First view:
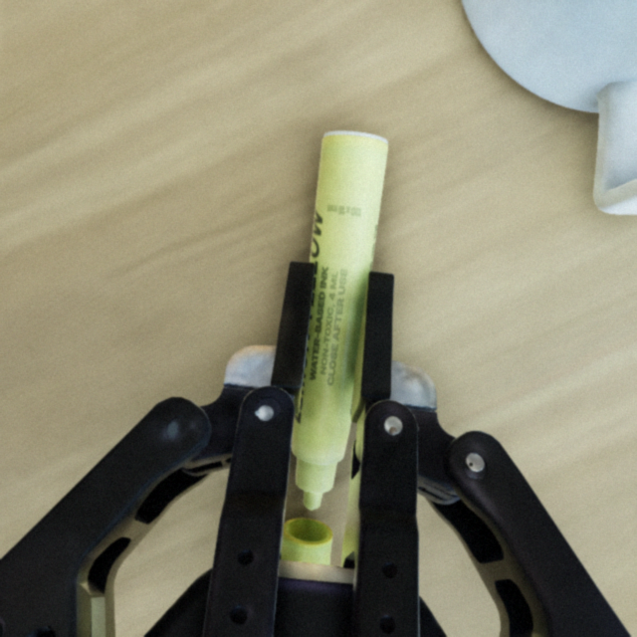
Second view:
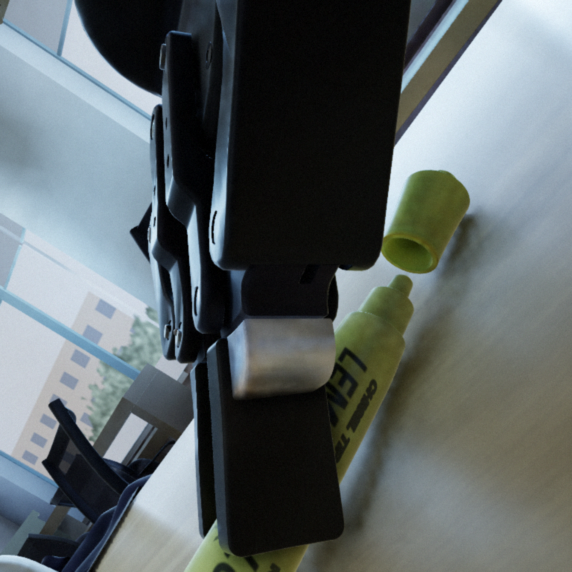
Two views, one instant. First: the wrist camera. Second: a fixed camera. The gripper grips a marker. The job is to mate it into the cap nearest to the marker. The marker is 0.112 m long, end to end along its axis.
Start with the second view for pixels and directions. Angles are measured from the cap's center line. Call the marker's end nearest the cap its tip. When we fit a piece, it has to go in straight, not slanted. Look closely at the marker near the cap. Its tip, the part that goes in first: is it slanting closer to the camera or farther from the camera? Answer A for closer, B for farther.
B
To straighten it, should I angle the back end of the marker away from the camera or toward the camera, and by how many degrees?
Away from the camera, 3 degrees
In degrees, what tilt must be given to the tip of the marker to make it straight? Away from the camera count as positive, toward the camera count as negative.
-3°
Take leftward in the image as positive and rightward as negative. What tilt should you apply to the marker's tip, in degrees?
4°
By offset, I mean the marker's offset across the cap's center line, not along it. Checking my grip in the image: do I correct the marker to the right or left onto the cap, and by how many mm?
Left, 1.9 mm
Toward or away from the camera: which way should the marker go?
Toward the camera
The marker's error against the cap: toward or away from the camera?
Away
